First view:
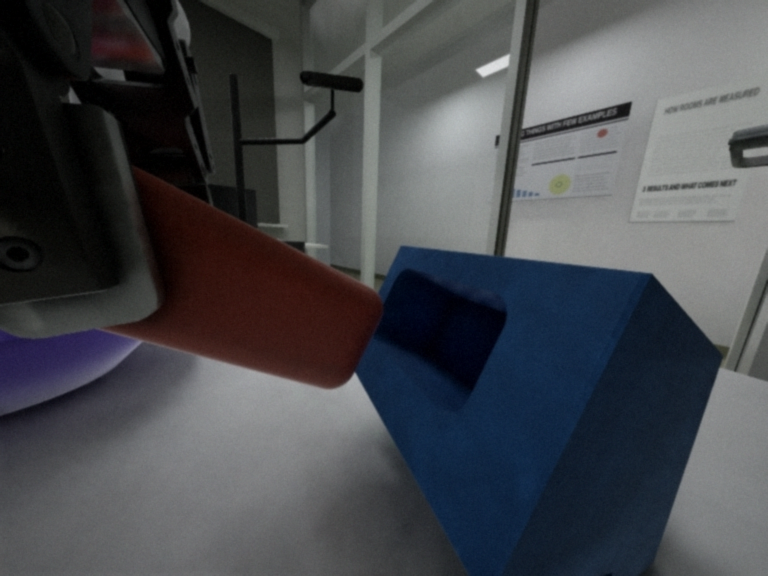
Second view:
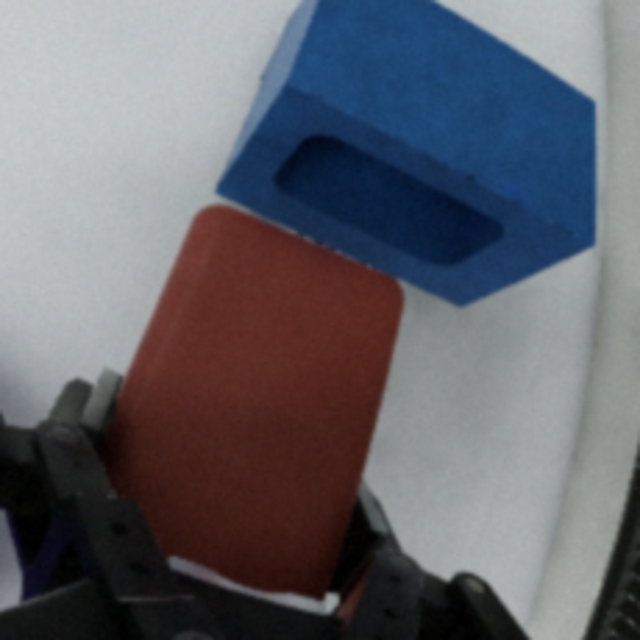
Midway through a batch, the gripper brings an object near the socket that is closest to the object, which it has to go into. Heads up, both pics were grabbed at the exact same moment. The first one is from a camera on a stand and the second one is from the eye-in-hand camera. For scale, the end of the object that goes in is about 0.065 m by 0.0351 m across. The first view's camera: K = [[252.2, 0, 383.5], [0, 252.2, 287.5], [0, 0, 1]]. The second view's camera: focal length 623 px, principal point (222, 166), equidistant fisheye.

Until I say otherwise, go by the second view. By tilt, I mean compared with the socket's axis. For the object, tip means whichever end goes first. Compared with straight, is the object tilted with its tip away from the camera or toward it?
It's tilted with its tip away from the camera.

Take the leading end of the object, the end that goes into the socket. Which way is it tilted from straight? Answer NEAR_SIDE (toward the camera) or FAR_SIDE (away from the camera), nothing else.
FAR_SIDE

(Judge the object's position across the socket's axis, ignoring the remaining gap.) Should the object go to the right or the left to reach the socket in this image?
The right

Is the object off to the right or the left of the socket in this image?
The left

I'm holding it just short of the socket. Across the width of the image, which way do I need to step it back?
To the right.

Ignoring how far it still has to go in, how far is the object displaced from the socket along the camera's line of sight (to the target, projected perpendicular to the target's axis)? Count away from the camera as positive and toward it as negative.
+7.5 mm

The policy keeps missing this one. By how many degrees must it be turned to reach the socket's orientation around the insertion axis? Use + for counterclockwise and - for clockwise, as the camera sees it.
-2.4°

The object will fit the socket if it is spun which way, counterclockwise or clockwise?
clockwise
